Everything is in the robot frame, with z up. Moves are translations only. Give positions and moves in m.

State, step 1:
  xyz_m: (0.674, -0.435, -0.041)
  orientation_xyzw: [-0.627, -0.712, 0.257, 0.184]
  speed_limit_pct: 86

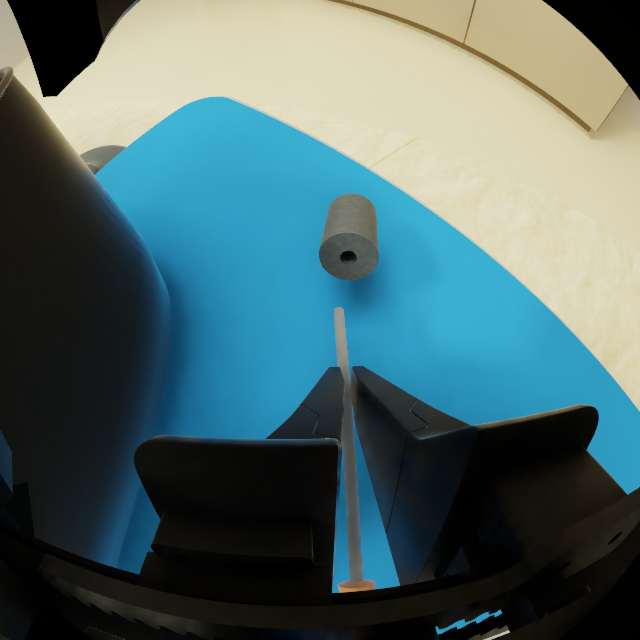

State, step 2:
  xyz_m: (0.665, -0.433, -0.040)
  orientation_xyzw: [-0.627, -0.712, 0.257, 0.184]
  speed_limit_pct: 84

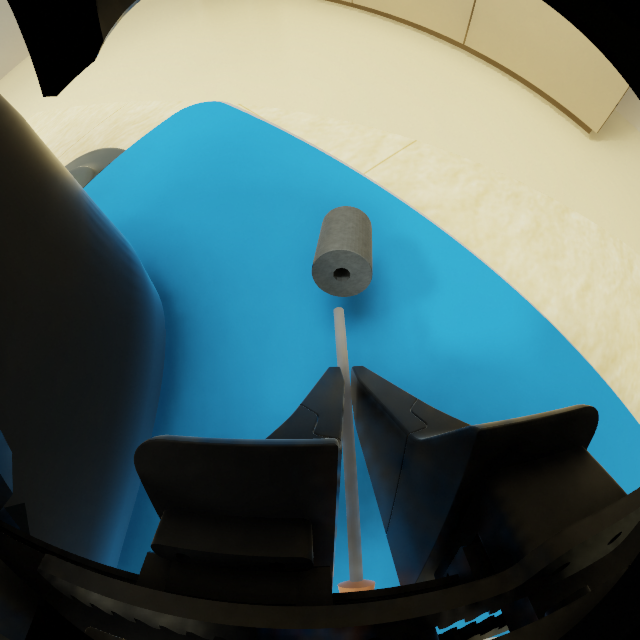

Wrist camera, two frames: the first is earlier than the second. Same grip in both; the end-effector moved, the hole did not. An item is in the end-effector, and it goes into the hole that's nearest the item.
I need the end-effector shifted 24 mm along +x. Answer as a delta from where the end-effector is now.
(0.024, 0.000, 0.000)
